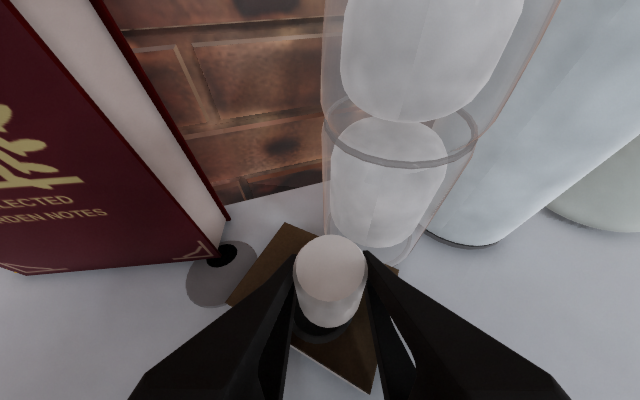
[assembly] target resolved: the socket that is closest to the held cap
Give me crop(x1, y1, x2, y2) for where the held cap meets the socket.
crop(270, 230, 420, 380)
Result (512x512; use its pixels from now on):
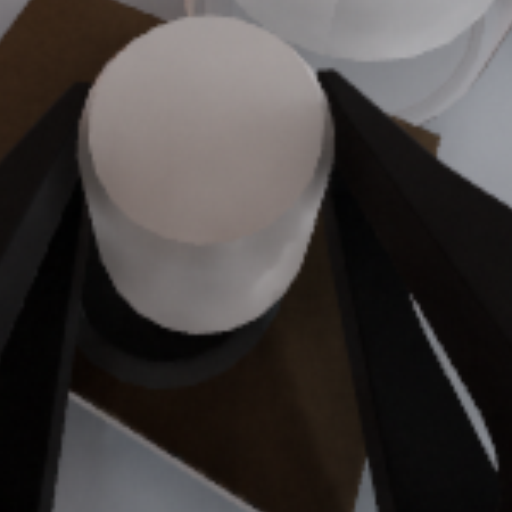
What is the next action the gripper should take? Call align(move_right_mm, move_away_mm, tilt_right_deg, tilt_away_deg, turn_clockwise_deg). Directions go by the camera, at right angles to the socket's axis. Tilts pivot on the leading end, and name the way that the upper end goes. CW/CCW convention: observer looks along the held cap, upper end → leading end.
align(-5.6, -1.6, 0, -4, 0)
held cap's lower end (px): [203, 204]
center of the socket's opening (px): [170, 231]
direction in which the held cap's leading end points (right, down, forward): [0.02, 0.72, 0.69]
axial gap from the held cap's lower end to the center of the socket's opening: 1.0 cm
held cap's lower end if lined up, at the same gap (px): [169, 213]
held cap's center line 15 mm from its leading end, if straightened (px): [204, 170]
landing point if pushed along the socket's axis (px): [202, 221]
